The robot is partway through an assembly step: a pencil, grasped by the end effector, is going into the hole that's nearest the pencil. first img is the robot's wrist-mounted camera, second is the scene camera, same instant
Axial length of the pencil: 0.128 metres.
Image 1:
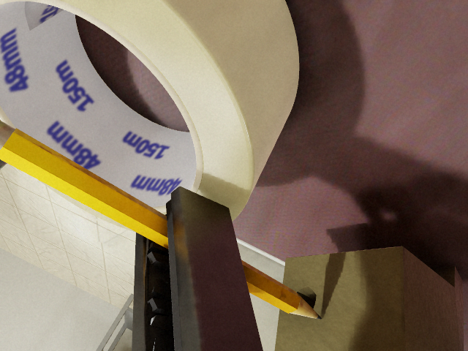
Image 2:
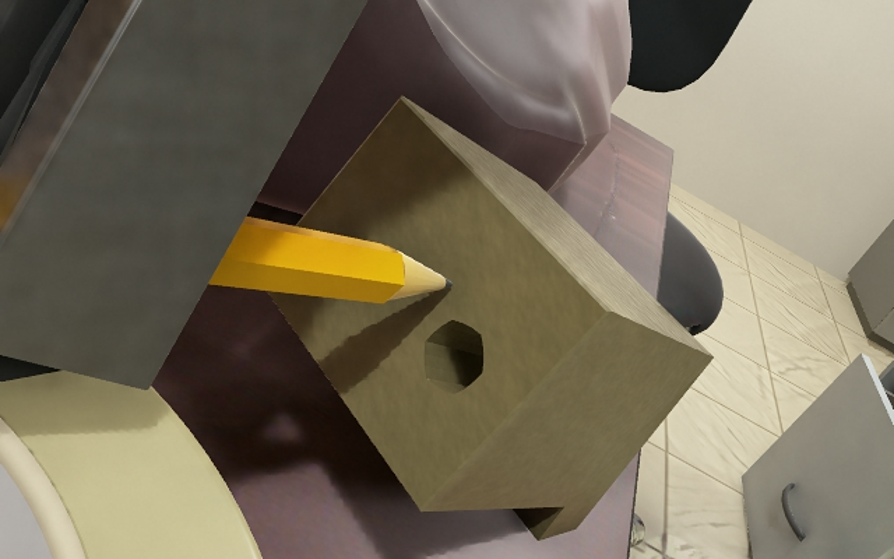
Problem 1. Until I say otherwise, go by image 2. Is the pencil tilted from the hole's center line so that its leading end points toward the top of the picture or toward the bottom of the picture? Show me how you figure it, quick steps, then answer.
Leading end at (451, 284)
30 mm back along its center line: (316, 263)
If it were straight, that would be at (322, 236)
The difference has a component of 26.9 px toward the bottom of the picture
At about 8.4 px/mm, that's 26.9 / 8.4 = 3.2 mm
Its back end leans asin(3.2 / 30) = 6° that way, so its leading end points toward the top of the picture
So: up
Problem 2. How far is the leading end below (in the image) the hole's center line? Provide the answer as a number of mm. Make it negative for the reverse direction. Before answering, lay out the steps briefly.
Leading end at (451, 284), hole at (453, 356)
Gap along the axis ≈ 0.3 mm
Pushed straight in, it lands at (452, 284)
Its miss has a component of 68.4 px toward the top of the picture
Scale that way ≈ 6.88 px/mm
Offset = 68.4 / 6.88 = 9.9 mm
So: -9.9
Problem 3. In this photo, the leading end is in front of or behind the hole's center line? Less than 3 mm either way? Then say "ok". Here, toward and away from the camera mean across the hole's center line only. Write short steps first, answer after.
Image 2: leading end at (451, 284), hole at (453, 356)
Image 1: leading end at (320, 318), hole at (304, 300)
Let g be the gap along the axis, d the offset away from image 2's camera, and s the offset downward in image 2
s ≈ -9.9 mm
In image 2 it looks 2.8 mm out along the axis: 0.52 g + 0.85 d + 0.06 s = 2.8
In image 1 it looks -7.7 mm out along the axis: 0.62 g - 0.52 d + 0.59 s = -7.7
Solving: g = 0.2 mm, d = 3.9 mm
So: behind
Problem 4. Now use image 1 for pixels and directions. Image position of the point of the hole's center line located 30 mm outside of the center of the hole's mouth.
(255, 276)
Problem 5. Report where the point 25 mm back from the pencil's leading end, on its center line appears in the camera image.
(276, 293)
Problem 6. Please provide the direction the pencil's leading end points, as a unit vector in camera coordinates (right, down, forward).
[0.71, 0.52, 0.48]
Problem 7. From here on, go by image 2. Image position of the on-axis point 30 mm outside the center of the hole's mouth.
(322, 325)
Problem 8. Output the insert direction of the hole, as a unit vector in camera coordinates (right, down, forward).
[0.52, 0.19, 0.83]
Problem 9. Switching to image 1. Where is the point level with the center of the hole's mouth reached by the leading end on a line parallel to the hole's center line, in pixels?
(321, 318)
